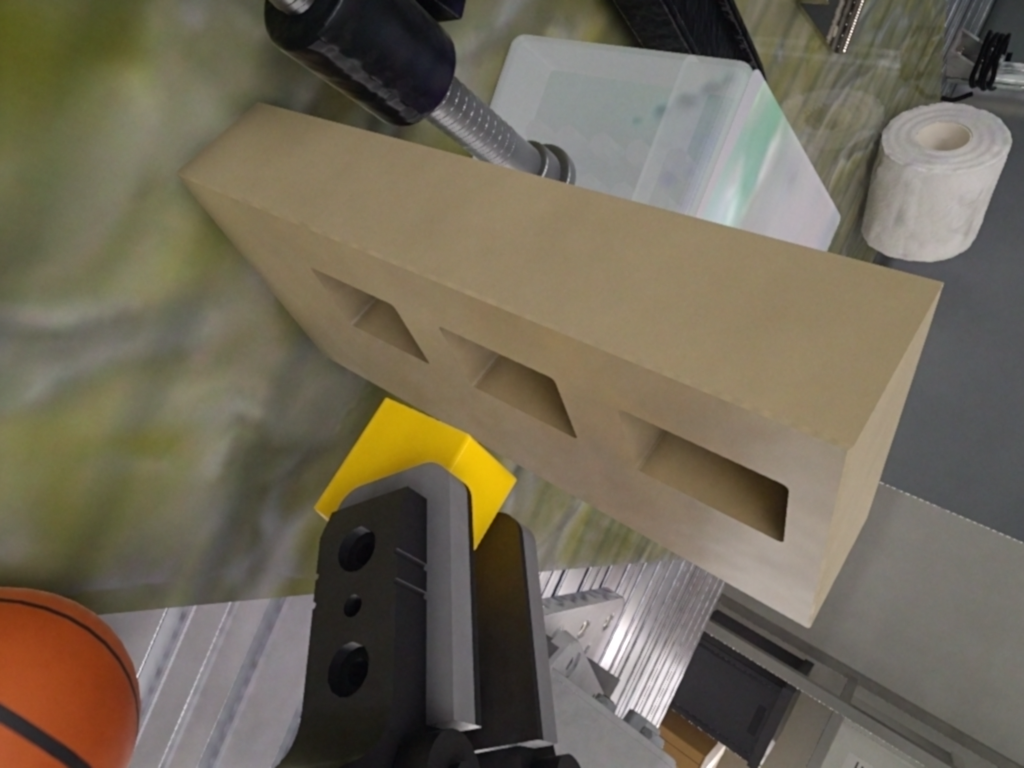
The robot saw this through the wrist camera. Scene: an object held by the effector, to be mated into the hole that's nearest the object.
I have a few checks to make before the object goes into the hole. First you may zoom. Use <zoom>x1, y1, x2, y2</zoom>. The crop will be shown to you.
<zoom>370, 250, 690, 570</zoom>
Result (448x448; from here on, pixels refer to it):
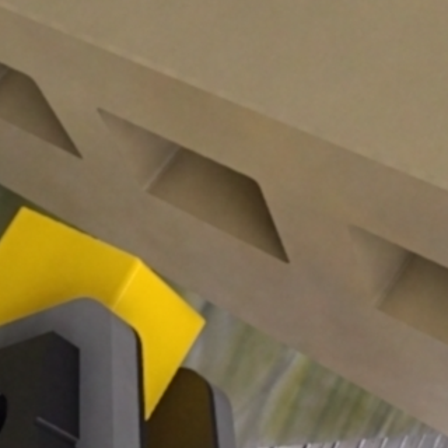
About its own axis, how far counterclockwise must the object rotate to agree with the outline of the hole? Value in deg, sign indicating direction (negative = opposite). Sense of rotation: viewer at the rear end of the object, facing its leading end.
-10
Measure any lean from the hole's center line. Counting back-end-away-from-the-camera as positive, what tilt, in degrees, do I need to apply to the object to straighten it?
-4 degrees
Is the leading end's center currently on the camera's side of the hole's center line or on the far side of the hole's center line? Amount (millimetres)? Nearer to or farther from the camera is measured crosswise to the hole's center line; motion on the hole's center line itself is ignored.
camera's side, 0.7 mm
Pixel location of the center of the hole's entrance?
x=193, y=185
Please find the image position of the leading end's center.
x=112, y=262
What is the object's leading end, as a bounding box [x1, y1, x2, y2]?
[19, 205, 209, 321]
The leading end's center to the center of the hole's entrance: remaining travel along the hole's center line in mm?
15.7 mm
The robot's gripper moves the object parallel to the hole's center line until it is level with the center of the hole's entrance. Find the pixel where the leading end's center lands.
x=182, y=175
